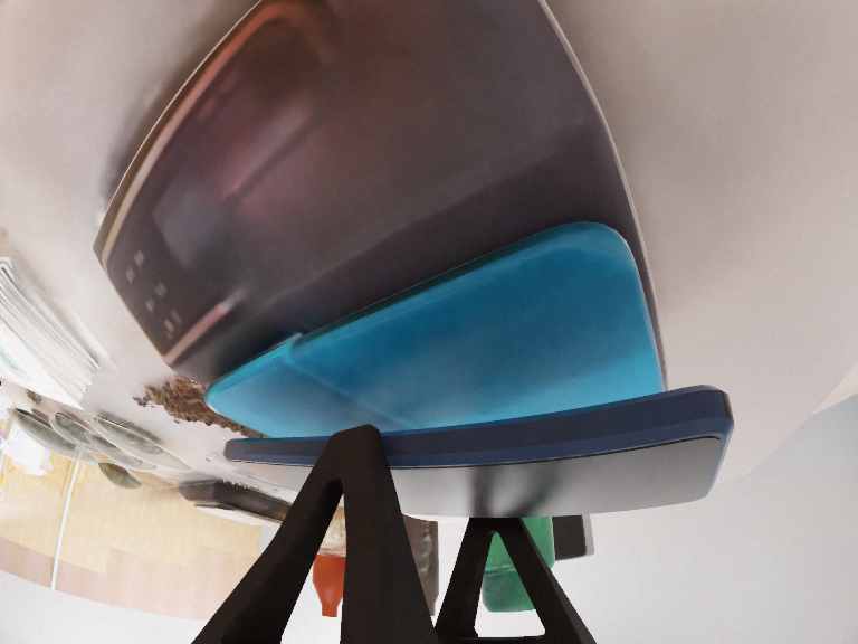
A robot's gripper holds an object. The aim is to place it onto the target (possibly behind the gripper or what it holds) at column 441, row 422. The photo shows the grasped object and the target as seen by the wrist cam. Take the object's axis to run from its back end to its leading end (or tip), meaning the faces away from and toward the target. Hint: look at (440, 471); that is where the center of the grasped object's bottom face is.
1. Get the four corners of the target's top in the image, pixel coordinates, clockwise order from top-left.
(193, 403), (613, 207), (667, 416), (387, 482)

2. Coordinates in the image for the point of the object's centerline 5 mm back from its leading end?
(438, 486)

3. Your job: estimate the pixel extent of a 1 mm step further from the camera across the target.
0.9

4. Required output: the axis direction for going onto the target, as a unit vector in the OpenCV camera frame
[0.00, -0.79, 0.61]

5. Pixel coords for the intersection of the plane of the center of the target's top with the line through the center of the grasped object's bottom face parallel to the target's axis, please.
(439, 393)

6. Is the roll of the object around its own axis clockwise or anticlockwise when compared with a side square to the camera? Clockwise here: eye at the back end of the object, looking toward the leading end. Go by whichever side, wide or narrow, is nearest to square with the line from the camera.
anticlockwise

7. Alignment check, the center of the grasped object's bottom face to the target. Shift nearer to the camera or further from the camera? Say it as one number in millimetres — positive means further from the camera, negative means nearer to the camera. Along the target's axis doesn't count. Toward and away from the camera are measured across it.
27.5

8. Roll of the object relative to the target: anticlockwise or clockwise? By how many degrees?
0 deg

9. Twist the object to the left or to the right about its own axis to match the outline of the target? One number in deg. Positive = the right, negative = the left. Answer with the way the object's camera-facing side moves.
0

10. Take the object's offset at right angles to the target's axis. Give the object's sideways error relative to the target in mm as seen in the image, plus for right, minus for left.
-0.8 mm

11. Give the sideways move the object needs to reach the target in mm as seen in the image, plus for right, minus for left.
+0.8 mm

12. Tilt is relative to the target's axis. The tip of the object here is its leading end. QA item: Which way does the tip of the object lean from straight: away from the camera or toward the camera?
The tip leans 2° toward the camera.

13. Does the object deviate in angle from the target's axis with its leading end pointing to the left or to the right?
right

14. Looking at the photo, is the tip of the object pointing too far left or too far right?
It's pointing too far right.

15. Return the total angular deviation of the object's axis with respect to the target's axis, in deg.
8 deg
